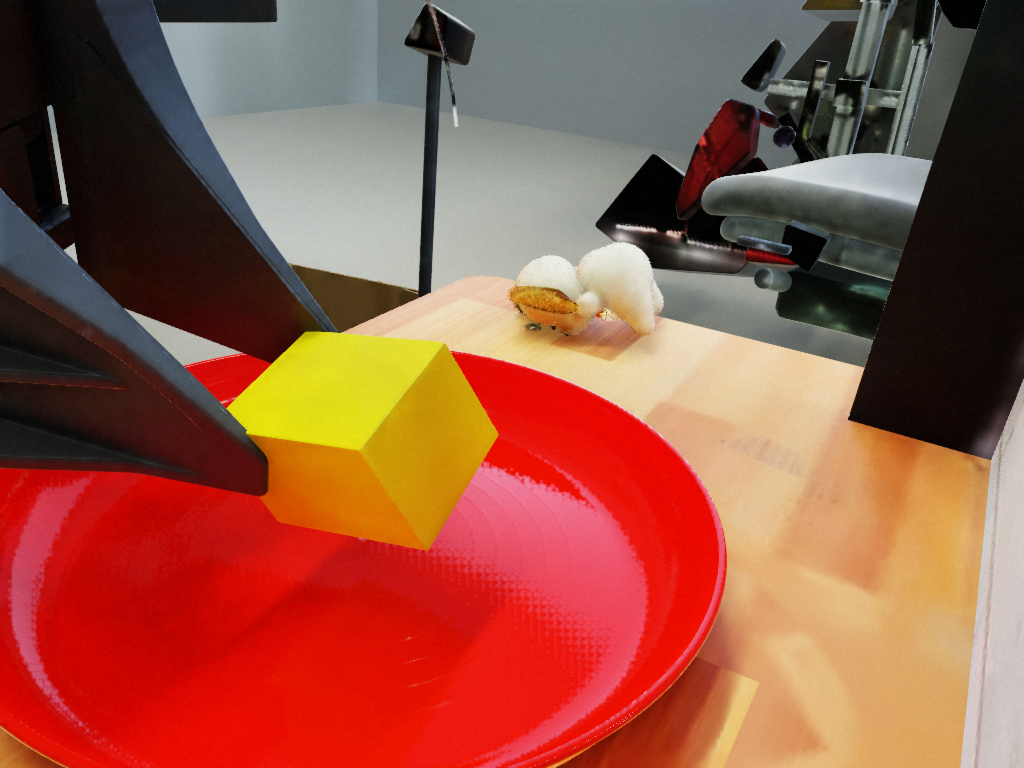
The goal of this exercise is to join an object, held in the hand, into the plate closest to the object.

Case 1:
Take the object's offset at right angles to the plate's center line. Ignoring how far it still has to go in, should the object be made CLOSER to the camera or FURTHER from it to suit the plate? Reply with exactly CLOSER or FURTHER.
FURTHER
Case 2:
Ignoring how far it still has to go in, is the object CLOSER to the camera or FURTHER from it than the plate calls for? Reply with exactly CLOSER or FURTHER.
CLOSER
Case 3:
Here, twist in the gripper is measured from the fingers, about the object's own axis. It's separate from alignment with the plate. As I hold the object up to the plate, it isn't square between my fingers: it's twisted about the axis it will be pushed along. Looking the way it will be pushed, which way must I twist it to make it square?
Counterclockwise
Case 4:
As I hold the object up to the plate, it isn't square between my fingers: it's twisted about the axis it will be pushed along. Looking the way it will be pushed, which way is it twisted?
Clockwise
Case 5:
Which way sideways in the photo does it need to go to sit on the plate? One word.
left
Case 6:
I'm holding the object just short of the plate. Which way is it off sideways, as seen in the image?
Right.
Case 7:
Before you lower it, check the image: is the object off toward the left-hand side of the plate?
No
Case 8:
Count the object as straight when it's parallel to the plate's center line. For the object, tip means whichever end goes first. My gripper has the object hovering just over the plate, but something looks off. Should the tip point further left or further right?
Further left.
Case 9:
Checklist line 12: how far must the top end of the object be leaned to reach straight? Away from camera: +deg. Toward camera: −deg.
7°
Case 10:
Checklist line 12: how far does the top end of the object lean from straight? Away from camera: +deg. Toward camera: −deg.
-7°
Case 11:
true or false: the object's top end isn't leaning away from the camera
true
